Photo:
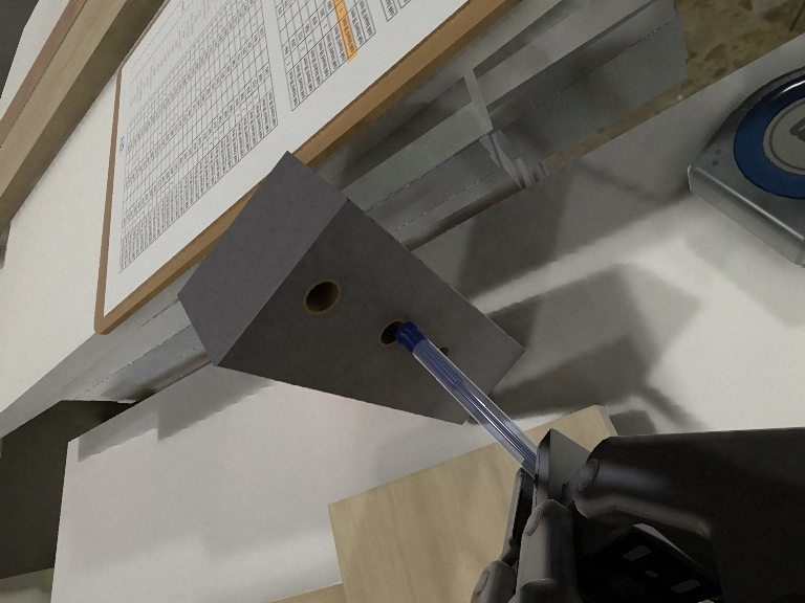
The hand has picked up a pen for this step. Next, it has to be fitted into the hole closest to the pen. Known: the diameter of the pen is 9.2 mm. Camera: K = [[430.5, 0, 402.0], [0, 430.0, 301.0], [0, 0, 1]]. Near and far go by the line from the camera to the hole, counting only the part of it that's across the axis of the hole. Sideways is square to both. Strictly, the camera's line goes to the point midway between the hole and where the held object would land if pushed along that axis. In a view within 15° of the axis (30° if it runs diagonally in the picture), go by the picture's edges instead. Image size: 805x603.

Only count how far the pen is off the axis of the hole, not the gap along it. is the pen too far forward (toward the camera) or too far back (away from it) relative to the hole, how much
too far back, 3.2 mm
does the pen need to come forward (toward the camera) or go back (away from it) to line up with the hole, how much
forward, 3.2 mm
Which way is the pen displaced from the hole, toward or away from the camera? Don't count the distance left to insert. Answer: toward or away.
away
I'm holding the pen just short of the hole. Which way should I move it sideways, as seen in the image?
Left.
